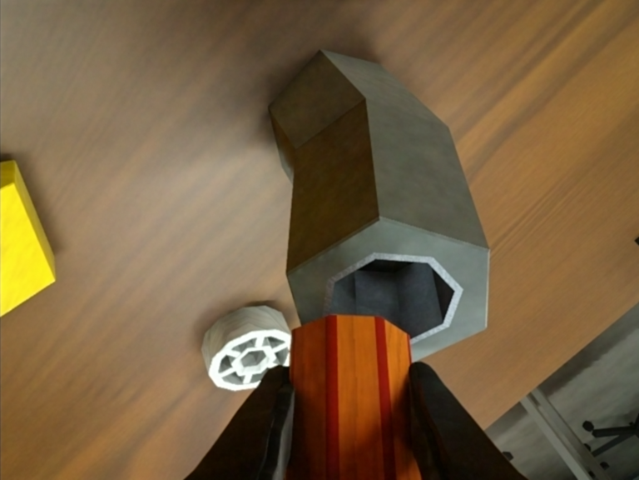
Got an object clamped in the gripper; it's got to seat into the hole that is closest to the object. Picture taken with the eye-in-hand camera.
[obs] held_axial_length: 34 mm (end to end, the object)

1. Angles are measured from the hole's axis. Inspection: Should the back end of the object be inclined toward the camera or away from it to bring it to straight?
The back end should be inclined 13° toward the camera.
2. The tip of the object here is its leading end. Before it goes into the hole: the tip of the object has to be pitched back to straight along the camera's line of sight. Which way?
Away from the lens
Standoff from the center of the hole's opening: 0.0074 m
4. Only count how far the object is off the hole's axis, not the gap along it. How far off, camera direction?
1.5 mm too far from the camera.
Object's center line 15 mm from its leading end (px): (349, 424)
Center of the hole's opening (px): (390, 303)
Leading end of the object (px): (347, 342)
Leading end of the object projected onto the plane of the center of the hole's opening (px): (346, 311)
